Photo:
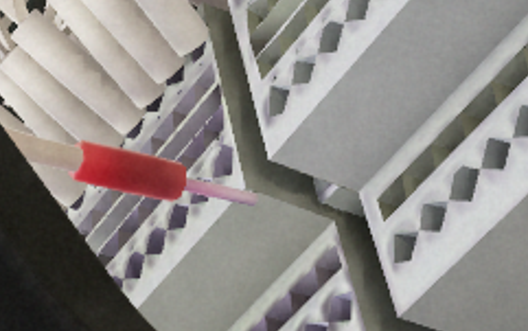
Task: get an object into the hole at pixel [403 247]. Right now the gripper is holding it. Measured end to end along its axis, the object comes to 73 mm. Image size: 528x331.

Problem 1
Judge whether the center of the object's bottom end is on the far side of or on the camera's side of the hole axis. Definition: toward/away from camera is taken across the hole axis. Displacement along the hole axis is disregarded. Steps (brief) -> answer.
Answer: Leading end at (254, 200), hole at (403, 247)
Gap along the axis ≈ 22.4 mm
Pushed straight in, it lands at (439, 264)
Its miss has a component of 39.0 px towards the camera
Scale that way ≈ 5.88 px/mm
Offset = 39.0 / 5.88 = 6.6 mm
Final answer: Camera's side

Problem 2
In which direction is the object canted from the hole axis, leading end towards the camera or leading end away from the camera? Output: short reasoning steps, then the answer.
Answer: Leading end at (254, 200)
20 mm back along its center line: (85, 138)
If it were straight, that would be at (77, 139)
The difference has a component of 6.7 px towards the camera
At about 4.22 px/mm, that's 6.7 / 4.22 = 1.6 mm
Its tail end leans asin(1.6 / 20) = 5° that way, so its leading end points away from the camera
Final answer: Away

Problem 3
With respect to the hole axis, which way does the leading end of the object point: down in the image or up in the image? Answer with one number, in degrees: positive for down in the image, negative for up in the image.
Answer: 1

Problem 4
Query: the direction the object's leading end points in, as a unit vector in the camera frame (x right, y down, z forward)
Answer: [0.88, 0.33, 0.35]

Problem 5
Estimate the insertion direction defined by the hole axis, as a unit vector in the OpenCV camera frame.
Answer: [0.91, 0.32, 0.28]

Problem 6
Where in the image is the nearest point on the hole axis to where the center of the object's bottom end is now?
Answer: (224, 185)
